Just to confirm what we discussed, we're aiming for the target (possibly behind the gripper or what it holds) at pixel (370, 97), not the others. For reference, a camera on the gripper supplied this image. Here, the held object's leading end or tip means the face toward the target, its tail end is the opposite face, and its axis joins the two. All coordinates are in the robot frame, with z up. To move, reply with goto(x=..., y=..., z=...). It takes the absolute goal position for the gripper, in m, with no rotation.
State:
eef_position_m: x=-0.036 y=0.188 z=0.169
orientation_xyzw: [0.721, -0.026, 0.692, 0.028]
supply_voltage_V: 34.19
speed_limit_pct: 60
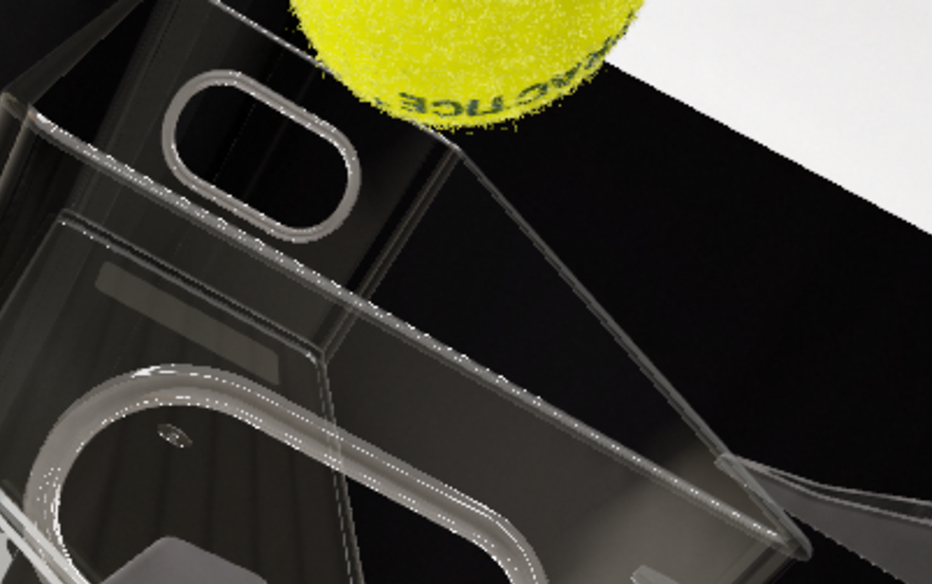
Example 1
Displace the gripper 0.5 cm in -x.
goto(x=-0.041, y=0.188, z=0.169)
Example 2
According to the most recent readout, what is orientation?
[0.721, -0.026, 0.692, 0.028]
